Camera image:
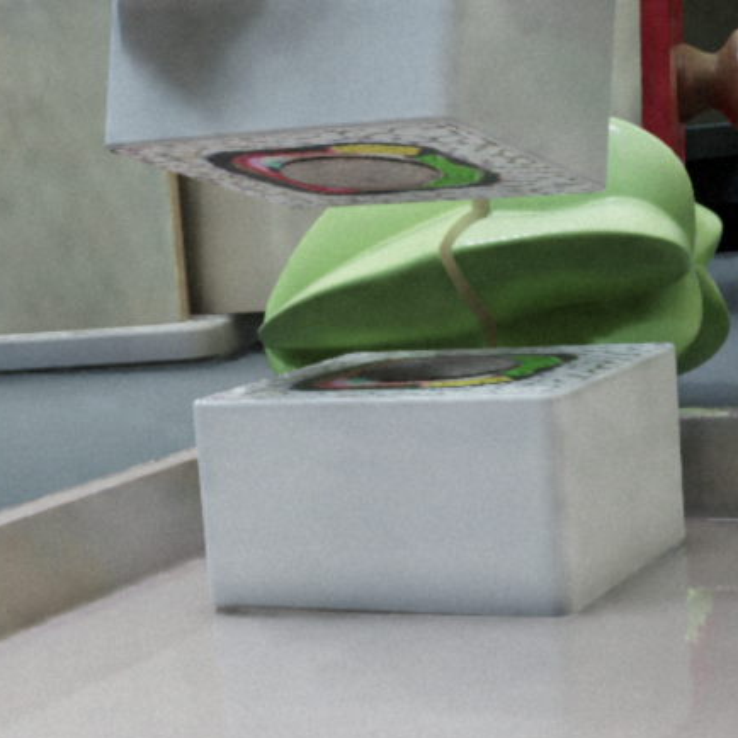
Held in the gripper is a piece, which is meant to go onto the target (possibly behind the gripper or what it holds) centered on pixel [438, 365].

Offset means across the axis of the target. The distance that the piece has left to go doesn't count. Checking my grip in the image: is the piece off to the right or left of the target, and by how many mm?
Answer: Left, 6 mm
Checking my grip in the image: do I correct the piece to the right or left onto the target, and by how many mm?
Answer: Right, 6 mm
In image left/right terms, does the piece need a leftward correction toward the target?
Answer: No
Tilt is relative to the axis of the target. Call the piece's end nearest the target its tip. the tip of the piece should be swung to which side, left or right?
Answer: right
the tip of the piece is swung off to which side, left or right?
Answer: left
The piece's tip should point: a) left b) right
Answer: b
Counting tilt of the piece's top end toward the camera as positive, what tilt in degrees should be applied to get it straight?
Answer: 11.6°
